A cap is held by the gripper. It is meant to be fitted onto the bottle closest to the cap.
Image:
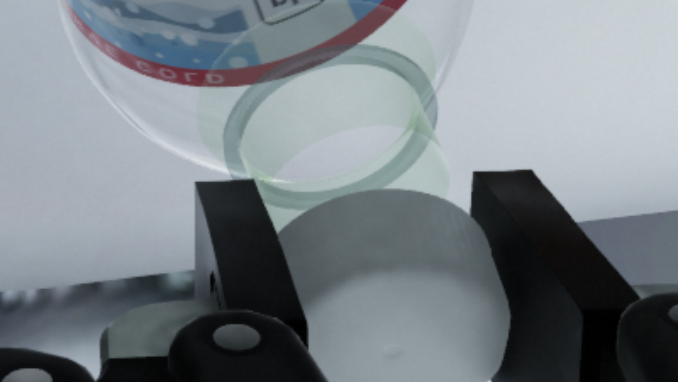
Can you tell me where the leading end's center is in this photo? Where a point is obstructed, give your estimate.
(371, 279)

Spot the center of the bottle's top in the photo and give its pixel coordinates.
(331, 135)

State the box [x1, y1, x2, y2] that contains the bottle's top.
[223, 53, 439, 210]

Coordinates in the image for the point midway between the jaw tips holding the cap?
(359, 248)

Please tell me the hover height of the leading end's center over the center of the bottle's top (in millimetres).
25.1 mm

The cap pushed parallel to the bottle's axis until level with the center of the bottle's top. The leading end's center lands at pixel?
(316, 129)

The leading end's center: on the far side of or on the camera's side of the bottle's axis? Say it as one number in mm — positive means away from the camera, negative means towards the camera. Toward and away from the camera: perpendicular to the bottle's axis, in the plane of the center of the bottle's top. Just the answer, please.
-2.1

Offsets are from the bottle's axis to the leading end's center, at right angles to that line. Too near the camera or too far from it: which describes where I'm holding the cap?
Too near the camera.

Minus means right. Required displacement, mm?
-1.6 mm

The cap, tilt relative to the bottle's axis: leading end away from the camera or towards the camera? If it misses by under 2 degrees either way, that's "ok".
away
